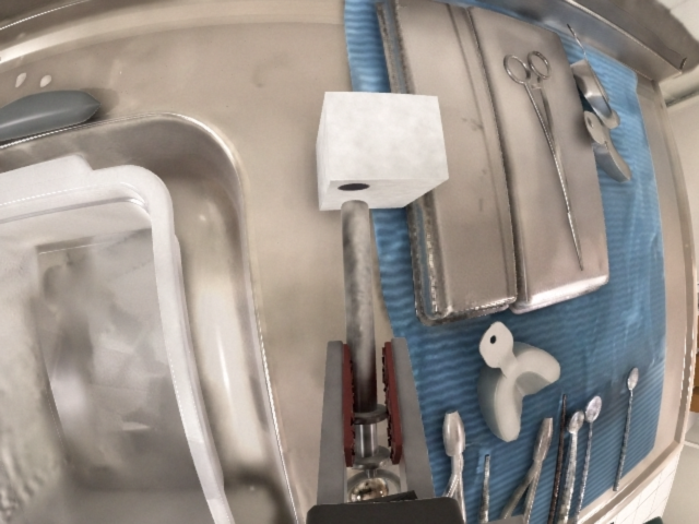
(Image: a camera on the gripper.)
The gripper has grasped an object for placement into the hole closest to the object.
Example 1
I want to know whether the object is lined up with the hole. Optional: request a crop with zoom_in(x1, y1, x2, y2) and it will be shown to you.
zoom_in(270, 170, 450, 350)
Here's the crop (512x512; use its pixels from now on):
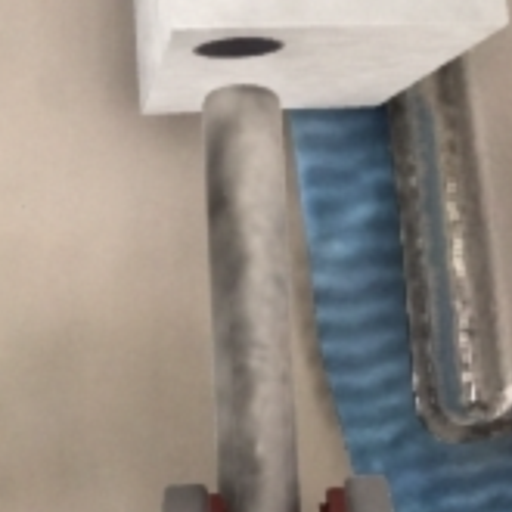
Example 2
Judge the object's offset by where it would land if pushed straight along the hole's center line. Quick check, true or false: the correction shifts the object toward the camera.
False
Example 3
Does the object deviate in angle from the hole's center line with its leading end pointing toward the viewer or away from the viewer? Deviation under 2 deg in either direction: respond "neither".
Away
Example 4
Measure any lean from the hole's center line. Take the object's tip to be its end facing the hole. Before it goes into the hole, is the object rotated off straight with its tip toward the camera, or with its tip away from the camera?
It's rotated with its tip away from the camera.
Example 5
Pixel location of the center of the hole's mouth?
(238, 48)
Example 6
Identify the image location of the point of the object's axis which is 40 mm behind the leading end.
(258, 406)
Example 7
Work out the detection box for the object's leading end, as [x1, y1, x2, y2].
[201, 79, 279, 101]
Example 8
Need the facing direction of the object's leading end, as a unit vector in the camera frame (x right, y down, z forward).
[-0.06, -0.99, 0.11]
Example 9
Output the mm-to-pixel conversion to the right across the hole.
7.3
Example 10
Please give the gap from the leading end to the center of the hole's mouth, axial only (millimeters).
7.6 mm
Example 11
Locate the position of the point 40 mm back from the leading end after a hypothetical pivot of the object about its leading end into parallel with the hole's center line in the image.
(261, 403)
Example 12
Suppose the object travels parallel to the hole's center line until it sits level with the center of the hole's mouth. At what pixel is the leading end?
(236, 33)
